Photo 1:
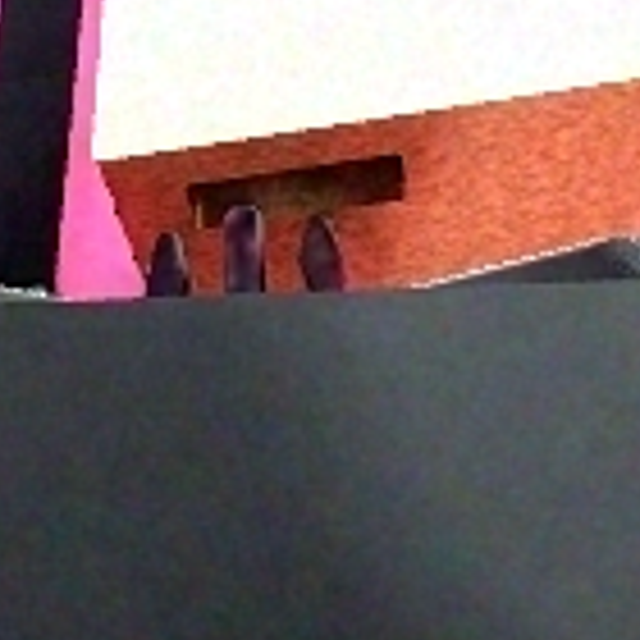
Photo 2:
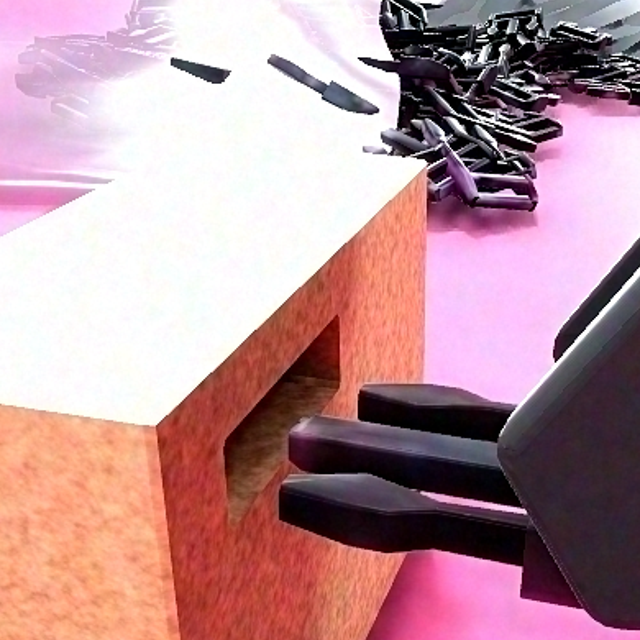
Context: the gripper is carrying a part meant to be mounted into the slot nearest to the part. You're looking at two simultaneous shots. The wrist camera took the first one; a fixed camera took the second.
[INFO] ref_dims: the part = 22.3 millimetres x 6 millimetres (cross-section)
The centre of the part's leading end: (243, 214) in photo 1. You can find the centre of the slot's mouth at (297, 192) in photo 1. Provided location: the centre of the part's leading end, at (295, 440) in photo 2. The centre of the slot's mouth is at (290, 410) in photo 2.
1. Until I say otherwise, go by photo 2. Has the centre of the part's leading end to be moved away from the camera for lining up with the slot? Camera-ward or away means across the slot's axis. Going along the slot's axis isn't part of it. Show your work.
Photo 2: leading end at (295, 440), slot at (290, 410)
Photo 1: leading end at (243, 214), slot at (297, 192)
Let g be the gap along the axis, d the offset away from photo 2's camera, and s the offset downward in photo 2
s ≈ 2.3 mm
In photo 2 it looks 0.8 mm out along the axis: 0.94 g + 0.35 d = 0.8
In photo 1 it looks -6.1 mm across the axis (right is positive): 0.89 d - 0.45 s = -6.1
Solving: g = 3.0 mm, d = -5.7 mm
=> Yes

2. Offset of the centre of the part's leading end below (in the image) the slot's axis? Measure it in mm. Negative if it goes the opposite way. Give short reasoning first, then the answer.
Leading end at (295, 440), slot at (290, 410)
Gap along the axis ≈ 2.9 mm
Pushed straight in, it lands at (260, 434)
Its miss has a component of 28.2 px down in the image
Scale that way ≈ 12.33 px/mm
Offset = 28.2 / 12.33 = 2.3 mm
=> +2.3

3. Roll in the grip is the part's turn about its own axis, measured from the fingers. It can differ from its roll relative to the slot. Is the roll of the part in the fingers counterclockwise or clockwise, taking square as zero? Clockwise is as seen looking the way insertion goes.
Counterclockwise

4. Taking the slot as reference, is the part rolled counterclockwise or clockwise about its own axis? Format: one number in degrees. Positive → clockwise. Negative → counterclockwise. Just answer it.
+3
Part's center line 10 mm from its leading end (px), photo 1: (246, 289)
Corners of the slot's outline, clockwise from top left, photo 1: (183, 185), (401, 152), (408, 199), (198, 230)
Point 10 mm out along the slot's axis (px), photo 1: (303, 264)
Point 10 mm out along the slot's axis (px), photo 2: (404, 427)
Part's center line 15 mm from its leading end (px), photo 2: (482, 471)
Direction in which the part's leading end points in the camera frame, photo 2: [-0.98, -0.15, 0.12]
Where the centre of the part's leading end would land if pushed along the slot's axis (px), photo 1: (242, 194)

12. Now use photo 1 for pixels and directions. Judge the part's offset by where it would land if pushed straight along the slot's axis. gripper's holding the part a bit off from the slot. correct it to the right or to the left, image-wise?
to the right

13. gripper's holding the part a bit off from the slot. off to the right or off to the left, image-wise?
to the left

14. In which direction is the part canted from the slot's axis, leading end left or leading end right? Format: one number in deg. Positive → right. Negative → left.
0
